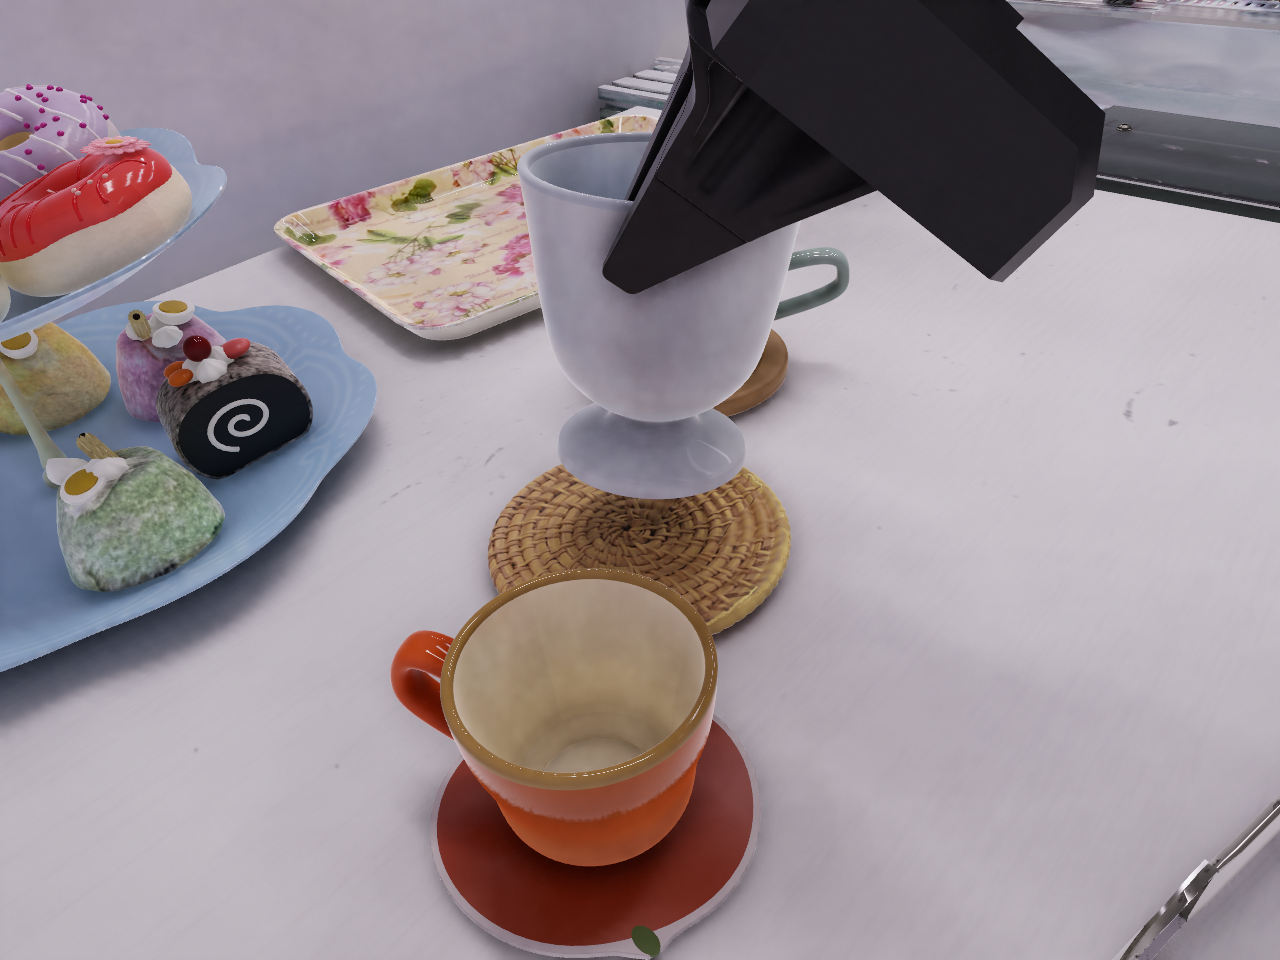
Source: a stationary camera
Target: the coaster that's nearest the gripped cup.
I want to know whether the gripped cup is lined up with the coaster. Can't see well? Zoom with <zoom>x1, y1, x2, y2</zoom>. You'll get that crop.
<zoom>440, 160, 1060, 780</zoom>
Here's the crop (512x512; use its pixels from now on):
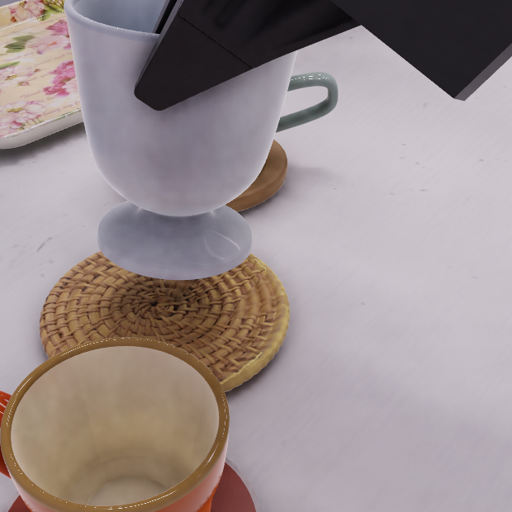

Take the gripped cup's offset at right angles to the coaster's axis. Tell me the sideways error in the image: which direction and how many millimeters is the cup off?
Right, 7.1 mm

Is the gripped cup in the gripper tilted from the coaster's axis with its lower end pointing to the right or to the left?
Left

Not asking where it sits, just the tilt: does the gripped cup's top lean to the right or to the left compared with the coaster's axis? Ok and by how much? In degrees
Right, 6 degrees

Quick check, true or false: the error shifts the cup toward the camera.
False

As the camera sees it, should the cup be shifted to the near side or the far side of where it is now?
the near side

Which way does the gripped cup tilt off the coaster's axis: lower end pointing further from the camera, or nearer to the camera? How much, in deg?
Nearer, 5 degrees
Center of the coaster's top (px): (163, 304)
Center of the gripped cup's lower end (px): (174, 236)
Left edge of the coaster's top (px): (39, 314)
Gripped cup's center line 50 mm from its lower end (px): (179, 124)
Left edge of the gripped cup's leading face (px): (96, 236)
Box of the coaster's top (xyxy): [41, 233, 286, 396]
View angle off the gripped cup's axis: 60 degrees
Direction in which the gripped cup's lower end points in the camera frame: [-0.03, 0.84, 0.54]
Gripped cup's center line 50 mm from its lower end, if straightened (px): (166, 129)
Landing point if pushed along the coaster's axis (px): (179, 294)
